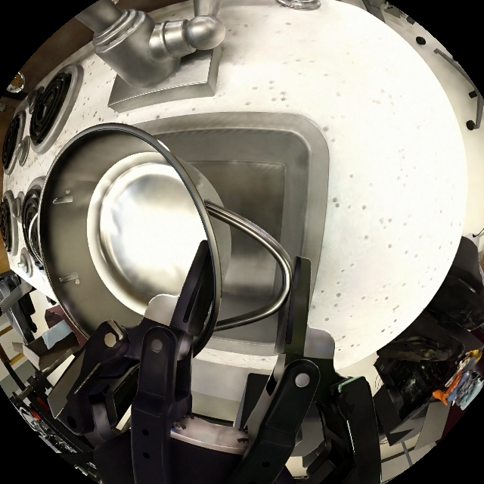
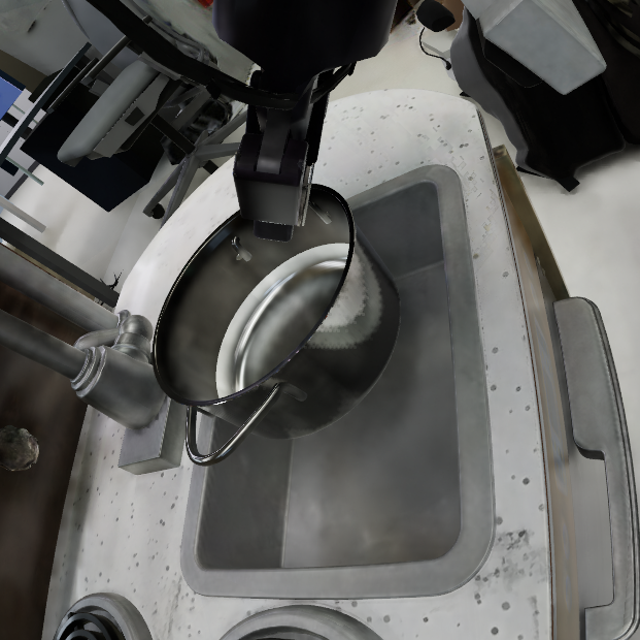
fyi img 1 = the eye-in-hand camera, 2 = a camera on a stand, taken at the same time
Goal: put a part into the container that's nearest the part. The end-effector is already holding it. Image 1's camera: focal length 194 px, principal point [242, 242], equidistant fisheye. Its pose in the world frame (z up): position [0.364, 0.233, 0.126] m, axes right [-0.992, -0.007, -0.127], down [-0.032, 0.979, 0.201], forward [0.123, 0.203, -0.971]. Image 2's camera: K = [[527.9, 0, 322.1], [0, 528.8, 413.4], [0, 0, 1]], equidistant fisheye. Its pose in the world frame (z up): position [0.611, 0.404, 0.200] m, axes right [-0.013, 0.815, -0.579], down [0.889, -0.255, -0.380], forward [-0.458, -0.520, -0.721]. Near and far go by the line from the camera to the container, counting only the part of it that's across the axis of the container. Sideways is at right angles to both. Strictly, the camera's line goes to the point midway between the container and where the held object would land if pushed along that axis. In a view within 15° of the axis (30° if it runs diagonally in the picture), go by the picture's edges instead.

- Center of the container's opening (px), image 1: [146, 238]
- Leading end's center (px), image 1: [153, 238]
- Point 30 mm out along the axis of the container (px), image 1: [121, 246]
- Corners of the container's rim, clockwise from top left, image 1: [70, 155], [310, 134], [283, 345], [80, 296]
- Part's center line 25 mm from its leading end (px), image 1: [133, 246]
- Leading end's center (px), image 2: [312, 345]
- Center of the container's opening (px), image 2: [318, 361]
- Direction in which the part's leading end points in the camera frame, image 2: [0.56, 0.39, 0.73]
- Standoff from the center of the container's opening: 3.9 mm
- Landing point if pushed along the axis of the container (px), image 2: [317, 348]
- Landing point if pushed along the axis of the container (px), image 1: [156, 237]
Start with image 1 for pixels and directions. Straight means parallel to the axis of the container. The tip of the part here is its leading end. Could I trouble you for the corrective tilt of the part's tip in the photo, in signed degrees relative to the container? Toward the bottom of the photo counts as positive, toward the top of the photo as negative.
+2°
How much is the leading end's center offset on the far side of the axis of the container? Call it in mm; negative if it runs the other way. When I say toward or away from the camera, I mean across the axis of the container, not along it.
-9.0
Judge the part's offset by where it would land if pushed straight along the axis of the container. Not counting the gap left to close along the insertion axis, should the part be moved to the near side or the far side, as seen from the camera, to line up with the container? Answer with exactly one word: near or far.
far
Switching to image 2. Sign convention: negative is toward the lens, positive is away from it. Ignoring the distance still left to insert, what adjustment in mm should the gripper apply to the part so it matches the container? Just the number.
-7.4
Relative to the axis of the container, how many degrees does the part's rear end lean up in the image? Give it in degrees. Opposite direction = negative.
1
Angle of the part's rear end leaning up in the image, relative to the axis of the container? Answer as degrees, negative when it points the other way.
1
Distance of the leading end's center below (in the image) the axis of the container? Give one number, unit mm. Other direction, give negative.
-5.3
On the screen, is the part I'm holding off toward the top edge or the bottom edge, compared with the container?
top
